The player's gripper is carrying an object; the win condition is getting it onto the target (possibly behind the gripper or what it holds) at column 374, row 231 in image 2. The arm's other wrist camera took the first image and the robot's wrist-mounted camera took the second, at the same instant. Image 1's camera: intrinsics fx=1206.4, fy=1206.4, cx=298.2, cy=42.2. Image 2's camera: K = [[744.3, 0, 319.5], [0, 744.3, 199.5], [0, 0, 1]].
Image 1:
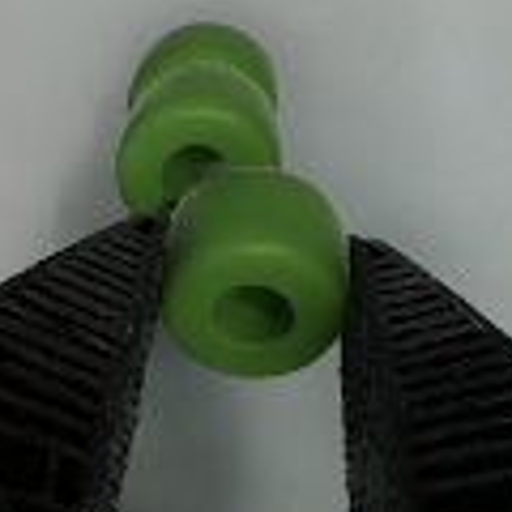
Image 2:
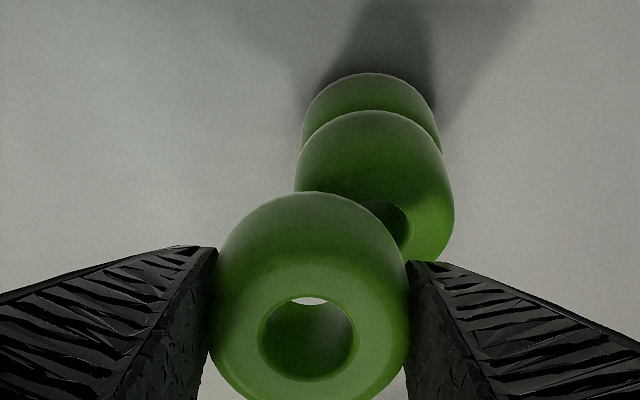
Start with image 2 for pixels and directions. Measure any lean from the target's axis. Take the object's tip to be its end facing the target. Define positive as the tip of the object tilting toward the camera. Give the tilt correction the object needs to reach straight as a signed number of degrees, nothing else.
12.6
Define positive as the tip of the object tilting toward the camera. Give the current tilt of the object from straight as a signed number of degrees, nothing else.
-12.6
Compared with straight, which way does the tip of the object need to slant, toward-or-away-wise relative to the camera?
Toward the camera
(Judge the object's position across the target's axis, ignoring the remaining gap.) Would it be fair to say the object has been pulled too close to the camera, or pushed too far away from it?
pulled
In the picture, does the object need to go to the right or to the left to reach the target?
It needs to go to the right.
